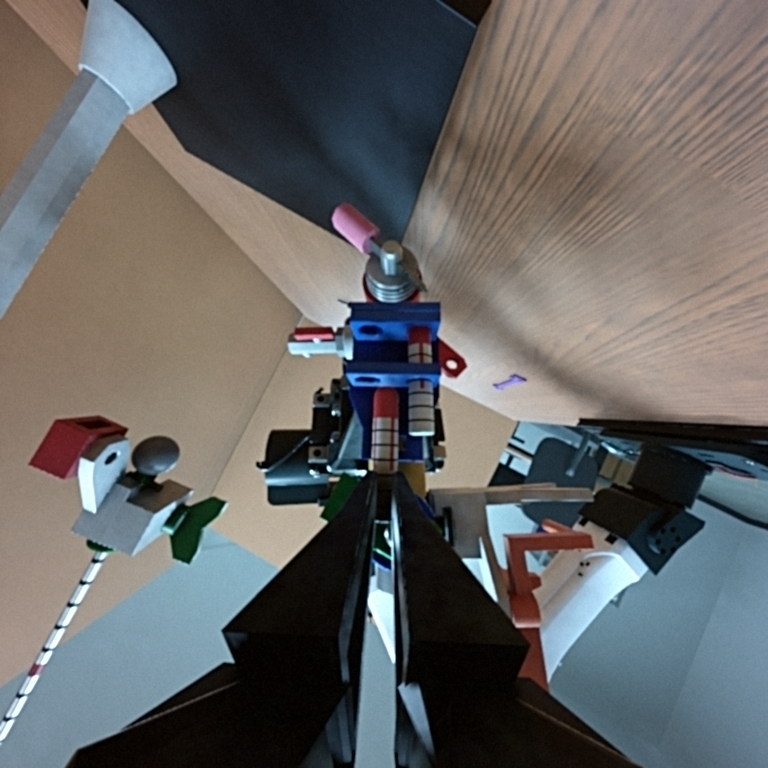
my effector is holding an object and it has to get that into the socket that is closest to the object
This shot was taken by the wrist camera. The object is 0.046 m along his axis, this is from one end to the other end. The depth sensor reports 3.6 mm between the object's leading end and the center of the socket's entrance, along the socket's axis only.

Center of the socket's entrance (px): (368,380)
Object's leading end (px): (386,387)
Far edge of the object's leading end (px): (386,390)
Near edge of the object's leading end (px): (387,385)
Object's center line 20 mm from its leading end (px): (385,441)
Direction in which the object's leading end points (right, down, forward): [0.03, -0.97, 0.26]
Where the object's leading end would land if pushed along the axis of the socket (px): (386,378)
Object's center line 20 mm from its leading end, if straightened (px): (385,441)

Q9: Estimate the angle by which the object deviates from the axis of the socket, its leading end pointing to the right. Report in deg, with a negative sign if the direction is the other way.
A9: 0

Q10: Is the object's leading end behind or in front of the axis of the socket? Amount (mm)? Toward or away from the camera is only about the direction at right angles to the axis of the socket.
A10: 2.5 mm in front

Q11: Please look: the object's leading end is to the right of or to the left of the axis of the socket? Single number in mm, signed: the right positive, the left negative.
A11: 7.2

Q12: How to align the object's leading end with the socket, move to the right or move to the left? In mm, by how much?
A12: 7.2 mm left
